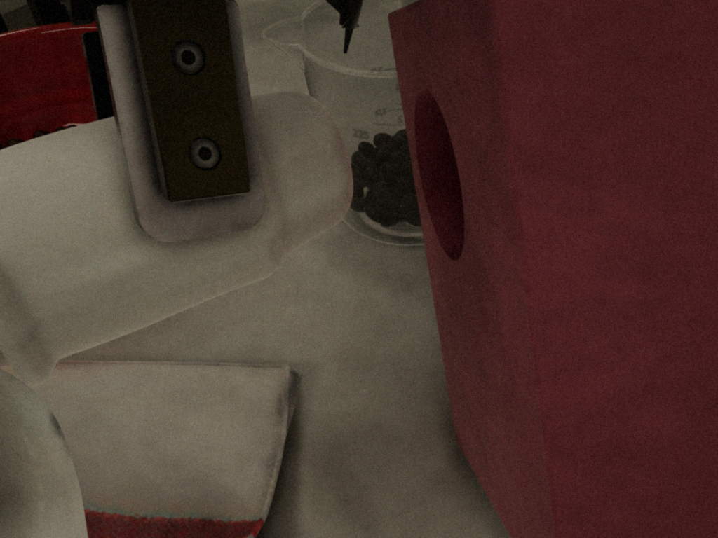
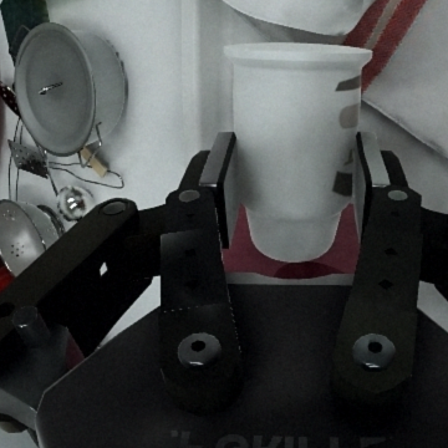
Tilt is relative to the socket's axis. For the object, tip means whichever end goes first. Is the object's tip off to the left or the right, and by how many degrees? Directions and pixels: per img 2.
The right, 14°

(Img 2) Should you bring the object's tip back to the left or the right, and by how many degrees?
The left, 14°

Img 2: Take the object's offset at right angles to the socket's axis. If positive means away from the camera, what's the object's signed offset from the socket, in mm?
-17.5 mm

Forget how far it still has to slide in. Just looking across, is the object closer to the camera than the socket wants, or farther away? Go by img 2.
closer

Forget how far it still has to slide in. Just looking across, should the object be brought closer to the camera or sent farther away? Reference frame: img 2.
farther away

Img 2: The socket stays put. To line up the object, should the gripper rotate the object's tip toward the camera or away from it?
Rotate the tip 3° away from the camera.

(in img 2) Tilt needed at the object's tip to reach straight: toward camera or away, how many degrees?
Away, 3°

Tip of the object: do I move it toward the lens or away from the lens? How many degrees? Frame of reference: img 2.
Away from the lens, 3°

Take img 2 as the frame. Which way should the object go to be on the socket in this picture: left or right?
right

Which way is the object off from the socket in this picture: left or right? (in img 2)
left

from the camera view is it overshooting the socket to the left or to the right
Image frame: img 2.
to the left
